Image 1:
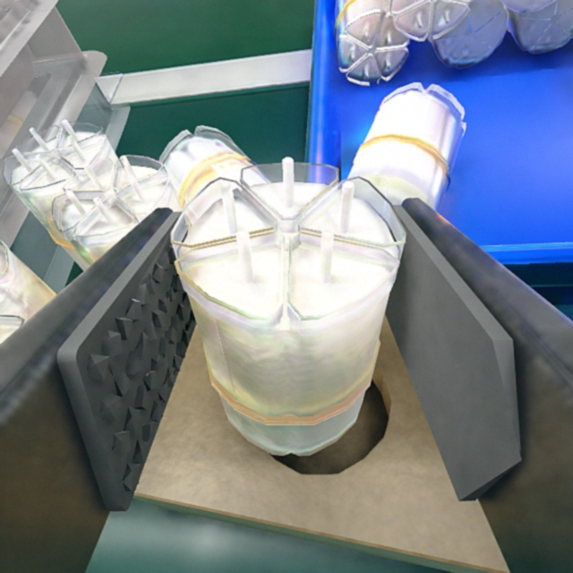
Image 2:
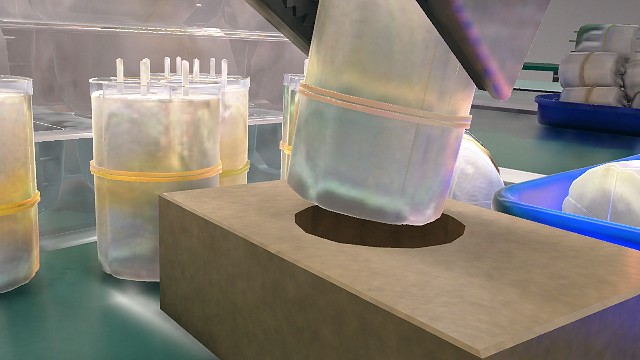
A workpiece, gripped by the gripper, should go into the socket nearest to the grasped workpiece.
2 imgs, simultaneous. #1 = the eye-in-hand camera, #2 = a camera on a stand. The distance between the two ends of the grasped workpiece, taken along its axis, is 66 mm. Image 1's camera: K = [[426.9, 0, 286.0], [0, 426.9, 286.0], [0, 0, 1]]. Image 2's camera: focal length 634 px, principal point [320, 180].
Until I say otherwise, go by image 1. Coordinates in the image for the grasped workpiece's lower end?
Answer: [292, 388]

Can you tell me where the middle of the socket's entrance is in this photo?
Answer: [317, 399]

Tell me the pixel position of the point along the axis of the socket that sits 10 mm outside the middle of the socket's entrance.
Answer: [314, 385]

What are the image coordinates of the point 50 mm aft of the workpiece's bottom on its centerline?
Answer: [288, 262]

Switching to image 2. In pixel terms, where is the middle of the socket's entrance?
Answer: [378, 221]

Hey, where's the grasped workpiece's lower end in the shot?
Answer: [362, 201]

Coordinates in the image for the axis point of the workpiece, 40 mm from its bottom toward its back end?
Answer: [399, 32]

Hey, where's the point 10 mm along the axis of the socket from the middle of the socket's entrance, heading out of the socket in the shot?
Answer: [381, 179]

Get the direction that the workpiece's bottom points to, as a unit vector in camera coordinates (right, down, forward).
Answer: [-0.20, 0.96, 0.20]

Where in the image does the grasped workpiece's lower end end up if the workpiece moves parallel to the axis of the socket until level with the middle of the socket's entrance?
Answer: [361, 214]

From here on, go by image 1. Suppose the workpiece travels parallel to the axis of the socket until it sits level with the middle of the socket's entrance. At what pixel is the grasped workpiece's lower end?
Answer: [294, 392]

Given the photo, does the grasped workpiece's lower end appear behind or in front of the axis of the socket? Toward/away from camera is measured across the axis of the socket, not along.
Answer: Behind

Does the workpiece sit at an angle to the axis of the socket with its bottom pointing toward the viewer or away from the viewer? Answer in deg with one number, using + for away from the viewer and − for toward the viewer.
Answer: -4

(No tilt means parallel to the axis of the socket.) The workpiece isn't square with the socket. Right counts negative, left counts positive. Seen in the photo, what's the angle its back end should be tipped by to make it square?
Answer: 8°

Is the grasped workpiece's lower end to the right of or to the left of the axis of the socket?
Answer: Left
